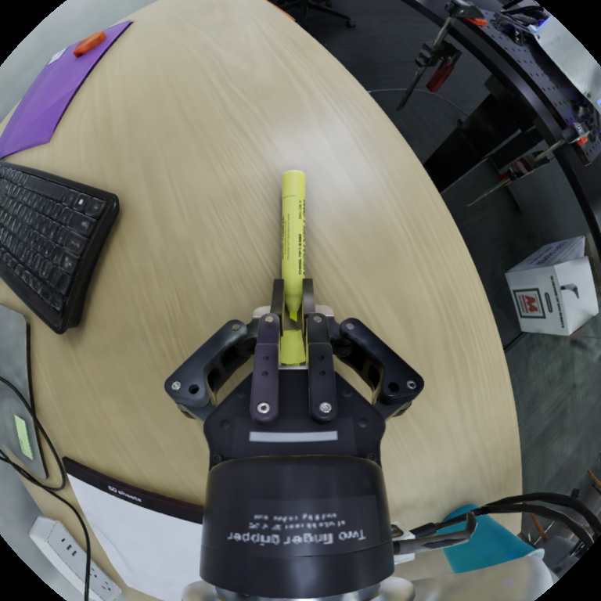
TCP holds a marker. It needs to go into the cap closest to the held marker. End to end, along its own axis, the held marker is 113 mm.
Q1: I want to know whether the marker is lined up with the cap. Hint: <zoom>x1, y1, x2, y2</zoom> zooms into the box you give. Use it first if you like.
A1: <zoom>250, 260, 350, 360</zoom>
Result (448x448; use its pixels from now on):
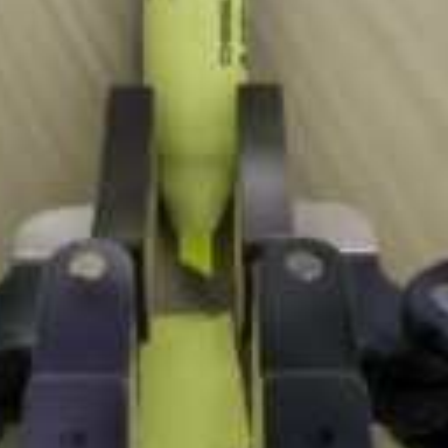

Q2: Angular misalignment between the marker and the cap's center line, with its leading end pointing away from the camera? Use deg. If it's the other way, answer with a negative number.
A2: 4

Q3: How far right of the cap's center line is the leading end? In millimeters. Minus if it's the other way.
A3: 2.9

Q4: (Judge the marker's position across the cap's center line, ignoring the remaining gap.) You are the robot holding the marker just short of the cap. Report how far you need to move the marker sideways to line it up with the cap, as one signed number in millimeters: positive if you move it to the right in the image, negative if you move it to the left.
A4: -2.9 mm

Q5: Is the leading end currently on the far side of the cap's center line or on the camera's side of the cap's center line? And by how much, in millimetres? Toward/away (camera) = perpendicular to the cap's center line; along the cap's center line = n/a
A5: Unclear from this view: probably between 21.0 mm to the camera's side and 6.0 mm to the far side. A closer look or another angle would help.

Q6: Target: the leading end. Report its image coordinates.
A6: (201, 274)

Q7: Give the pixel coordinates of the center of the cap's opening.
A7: (185, 317)

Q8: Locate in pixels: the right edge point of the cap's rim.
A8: (226, 315)

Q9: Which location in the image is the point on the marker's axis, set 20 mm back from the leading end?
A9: (201, 152)

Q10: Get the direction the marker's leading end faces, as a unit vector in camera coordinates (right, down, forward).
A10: [0.00, 1.00, 0.04]

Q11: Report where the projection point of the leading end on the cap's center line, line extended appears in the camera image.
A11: (183, 276)

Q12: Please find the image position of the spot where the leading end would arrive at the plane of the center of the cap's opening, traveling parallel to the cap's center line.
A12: (203, 315)

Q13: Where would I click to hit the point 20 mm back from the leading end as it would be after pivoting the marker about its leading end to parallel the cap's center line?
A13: (194, 152)
